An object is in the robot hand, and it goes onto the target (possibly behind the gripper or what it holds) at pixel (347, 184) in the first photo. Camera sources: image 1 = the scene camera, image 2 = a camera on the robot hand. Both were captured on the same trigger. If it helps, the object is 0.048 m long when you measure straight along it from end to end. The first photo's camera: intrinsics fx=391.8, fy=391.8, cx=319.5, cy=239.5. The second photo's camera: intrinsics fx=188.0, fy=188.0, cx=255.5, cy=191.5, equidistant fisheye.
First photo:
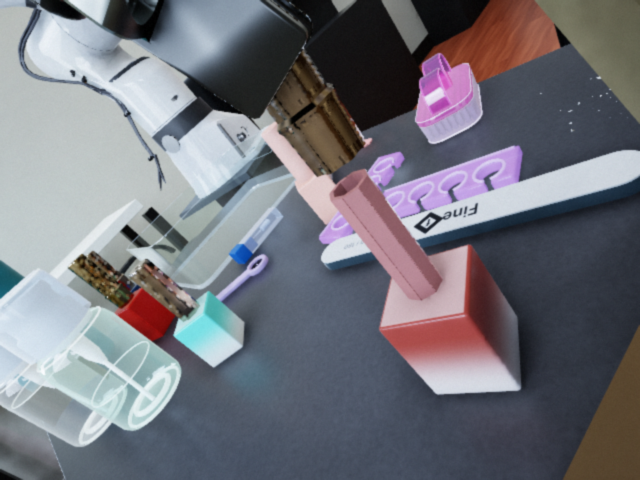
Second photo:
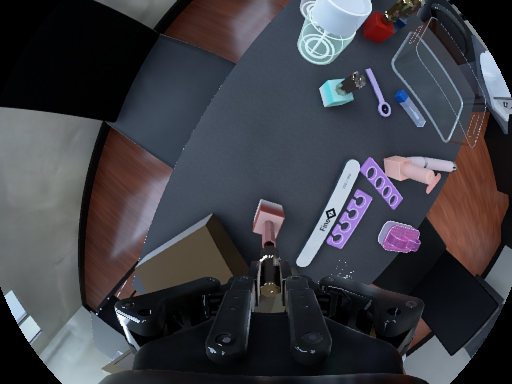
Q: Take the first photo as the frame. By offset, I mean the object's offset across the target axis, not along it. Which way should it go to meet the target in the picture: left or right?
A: Left
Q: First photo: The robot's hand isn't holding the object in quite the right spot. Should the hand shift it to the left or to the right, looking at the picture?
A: It should shift it to the left.
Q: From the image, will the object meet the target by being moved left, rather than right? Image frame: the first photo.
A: Yes
